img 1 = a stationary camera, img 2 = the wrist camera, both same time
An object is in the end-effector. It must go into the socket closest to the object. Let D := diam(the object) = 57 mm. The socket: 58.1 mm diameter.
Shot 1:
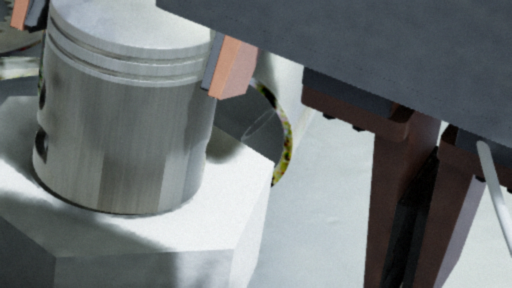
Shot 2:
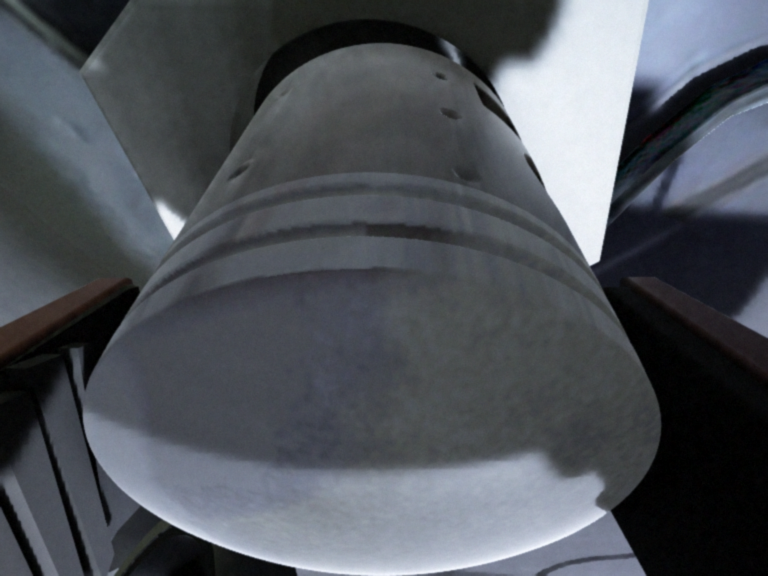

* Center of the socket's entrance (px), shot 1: (114, 166)
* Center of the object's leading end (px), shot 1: (118, 166)
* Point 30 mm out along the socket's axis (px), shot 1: (123, 88)
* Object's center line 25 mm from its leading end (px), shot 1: (127, 101)
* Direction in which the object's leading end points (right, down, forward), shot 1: [-0.17, 0.85, 0.50]
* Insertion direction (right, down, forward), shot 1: [-0.14, 0.85, 0.50]
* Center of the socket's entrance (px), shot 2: (371, 179)
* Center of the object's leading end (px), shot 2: (382, 195)
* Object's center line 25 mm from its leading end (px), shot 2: (379, 271)
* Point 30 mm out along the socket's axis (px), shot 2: (360, 270)
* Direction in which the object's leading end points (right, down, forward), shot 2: [0.02, -0.65, 0.76]
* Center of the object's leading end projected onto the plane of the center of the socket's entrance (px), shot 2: (382, 190)
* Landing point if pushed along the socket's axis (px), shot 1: (117, 171)
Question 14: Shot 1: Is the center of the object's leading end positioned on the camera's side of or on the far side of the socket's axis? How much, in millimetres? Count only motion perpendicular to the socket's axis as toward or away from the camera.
Camera's side, 3.2 mm
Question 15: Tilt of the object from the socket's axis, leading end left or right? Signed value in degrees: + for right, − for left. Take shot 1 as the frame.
-1
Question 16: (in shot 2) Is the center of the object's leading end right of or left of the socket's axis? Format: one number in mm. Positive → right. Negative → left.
2.6
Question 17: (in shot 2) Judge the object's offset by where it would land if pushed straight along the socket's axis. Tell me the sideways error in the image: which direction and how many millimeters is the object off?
Right, 2.6 mm
